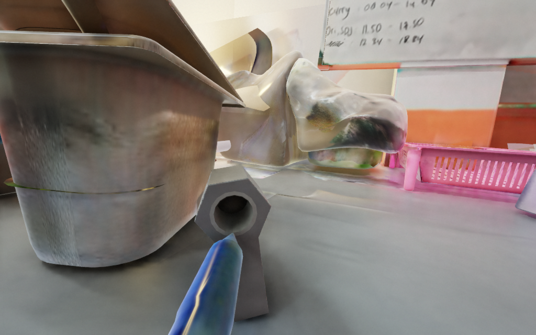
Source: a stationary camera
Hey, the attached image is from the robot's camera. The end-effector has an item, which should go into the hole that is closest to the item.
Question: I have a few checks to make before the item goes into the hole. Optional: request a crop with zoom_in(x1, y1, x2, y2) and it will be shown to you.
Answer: zoom_in(150, 150, 300, 300)
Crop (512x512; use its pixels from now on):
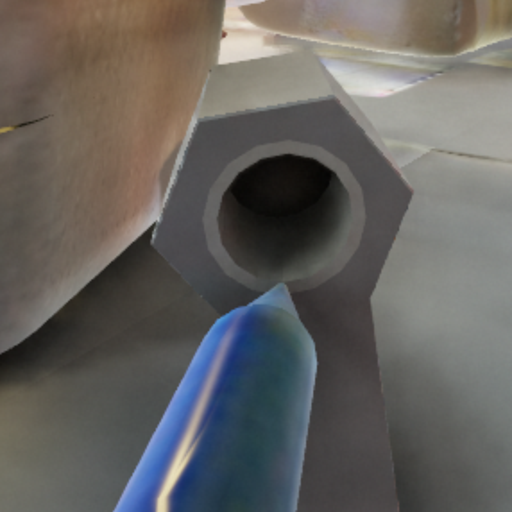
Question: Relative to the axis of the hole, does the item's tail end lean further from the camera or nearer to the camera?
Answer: nearer
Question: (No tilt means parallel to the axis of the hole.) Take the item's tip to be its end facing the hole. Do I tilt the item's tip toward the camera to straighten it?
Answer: Yes.
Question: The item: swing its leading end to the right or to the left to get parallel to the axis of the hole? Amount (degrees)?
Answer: left, 7.1°
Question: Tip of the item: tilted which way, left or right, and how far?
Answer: 7.1° to the right
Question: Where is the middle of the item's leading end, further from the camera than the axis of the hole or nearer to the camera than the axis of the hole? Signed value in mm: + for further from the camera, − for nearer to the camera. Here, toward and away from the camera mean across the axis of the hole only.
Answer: 7
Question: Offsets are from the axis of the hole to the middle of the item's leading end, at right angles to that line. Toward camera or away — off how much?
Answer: 7 mm away from the camera.
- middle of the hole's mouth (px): (286, 218)
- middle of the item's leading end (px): (281, 288)
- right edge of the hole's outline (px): (352, 209)
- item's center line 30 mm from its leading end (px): (236, 438)
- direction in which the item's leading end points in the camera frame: [-0.05, -0.04, 1.00]
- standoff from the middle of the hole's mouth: 1 mm
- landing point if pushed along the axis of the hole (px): (281, 283)
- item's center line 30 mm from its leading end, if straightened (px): (299, 488)
